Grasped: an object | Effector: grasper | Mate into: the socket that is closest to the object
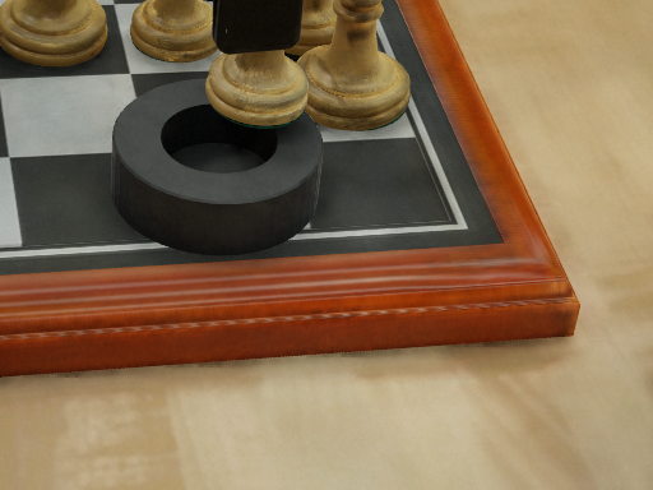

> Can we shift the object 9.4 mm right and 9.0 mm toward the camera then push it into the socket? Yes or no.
No. That move goes the wrong way. Swing the object's top 3° left, pivoting on its bottom. Shift the object 9.4 mm left and 9.0 mm toward the camera. Then guide it straight in.

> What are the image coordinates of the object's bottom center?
[255, 98]

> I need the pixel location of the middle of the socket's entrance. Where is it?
[218, 137]

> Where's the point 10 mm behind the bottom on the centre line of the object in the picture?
[260, 68]

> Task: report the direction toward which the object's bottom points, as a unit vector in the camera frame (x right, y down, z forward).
[-0.15, 0.77, 0.62]

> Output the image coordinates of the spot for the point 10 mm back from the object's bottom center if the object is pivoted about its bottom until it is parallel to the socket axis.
[258, 68]

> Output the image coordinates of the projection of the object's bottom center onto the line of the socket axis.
[220, 113]

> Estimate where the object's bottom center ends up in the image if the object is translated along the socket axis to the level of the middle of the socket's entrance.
[253, 121]
